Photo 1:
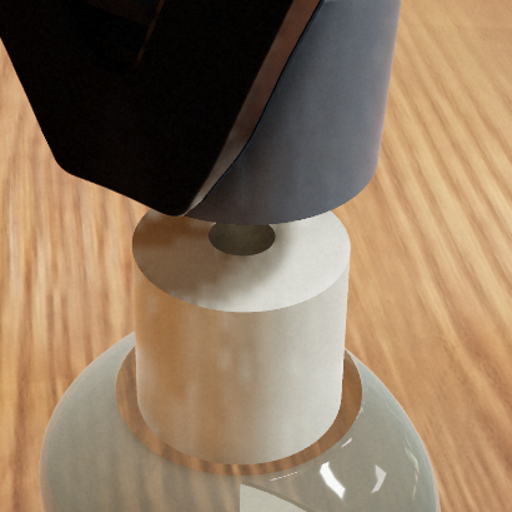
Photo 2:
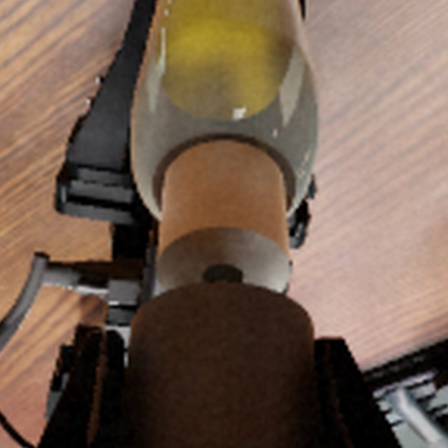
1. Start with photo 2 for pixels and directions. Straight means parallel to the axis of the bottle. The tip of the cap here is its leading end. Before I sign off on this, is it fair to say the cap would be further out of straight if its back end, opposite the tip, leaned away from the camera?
Yes
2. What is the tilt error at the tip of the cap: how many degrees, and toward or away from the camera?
3° toward the camera
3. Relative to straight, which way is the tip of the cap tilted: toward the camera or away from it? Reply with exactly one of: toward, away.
toward
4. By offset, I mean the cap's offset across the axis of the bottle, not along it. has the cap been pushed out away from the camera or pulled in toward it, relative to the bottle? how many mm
pulled in toward the camera, 0.7 mm
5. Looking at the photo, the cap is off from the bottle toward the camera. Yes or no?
Yes
